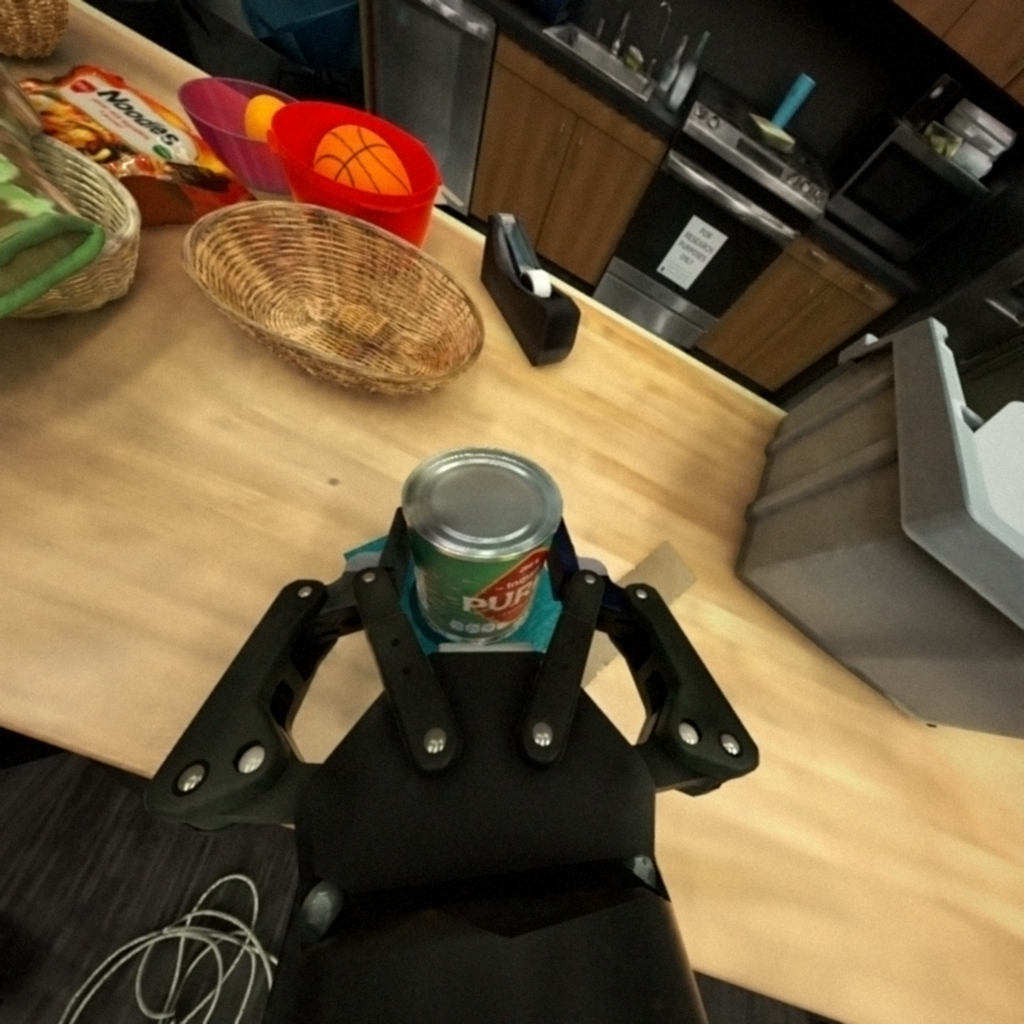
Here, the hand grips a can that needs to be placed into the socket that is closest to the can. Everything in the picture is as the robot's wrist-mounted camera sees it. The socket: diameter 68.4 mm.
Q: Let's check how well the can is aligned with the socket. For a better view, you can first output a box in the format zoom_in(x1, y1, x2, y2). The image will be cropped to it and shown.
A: zoom_in(380, 470, 640, 730)
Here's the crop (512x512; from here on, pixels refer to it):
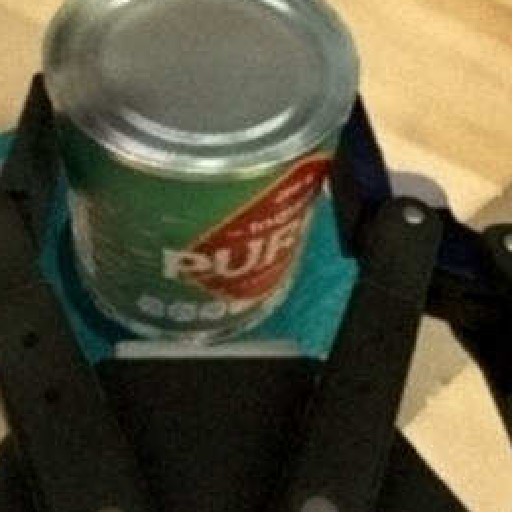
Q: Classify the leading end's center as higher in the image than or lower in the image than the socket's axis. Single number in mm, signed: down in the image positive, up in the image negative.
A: -0.3
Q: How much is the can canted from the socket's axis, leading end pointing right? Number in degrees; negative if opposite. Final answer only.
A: +9
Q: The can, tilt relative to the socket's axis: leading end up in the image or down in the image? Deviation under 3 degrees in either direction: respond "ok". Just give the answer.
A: Down
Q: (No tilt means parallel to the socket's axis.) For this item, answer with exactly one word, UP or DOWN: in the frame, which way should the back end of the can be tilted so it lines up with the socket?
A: DOWN
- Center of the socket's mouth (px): [170, 241]
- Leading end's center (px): [190, 232]
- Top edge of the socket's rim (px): [176, 138]
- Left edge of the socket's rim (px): [57, 234]
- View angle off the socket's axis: 14 degrees
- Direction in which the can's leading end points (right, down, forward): [-0.12, 0.70, 0.71]
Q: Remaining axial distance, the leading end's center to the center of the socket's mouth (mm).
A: Can't tell exactly from nearly end-on: probably 0 to 19 mm. A side view would help.
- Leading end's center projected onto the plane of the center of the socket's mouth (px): [181, 240]
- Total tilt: 22 degrees
